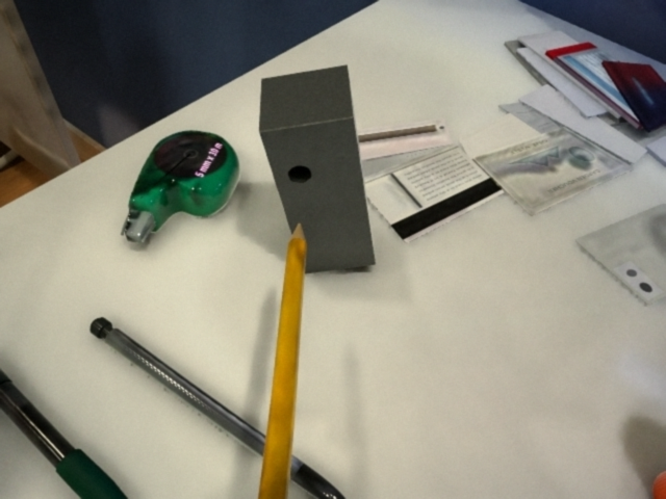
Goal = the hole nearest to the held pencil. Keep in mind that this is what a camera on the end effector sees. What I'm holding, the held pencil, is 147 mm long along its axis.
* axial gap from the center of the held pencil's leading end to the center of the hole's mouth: 27 mm
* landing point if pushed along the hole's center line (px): (298, 177)
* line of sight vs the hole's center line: 42.7°
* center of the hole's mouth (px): (299, 174)
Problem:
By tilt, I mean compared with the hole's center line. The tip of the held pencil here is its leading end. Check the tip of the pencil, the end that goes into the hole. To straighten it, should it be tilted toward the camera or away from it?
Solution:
Toward the camera
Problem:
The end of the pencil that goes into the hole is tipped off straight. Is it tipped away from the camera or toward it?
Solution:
away
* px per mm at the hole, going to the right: 2.3
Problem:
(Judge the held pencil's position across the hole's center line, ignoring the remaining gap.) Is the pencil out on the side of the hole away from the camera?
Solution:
Yes
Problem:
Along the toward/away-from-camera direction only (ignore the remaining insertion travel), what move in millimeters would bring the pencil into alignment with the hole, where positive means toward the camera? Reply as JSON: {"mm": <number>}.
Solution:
{"mm": 2}
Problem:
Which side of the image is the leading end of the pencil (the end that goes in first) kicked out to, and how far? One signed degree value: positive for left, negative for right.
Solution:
-3.7°
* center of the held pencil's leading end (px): (299, 223)
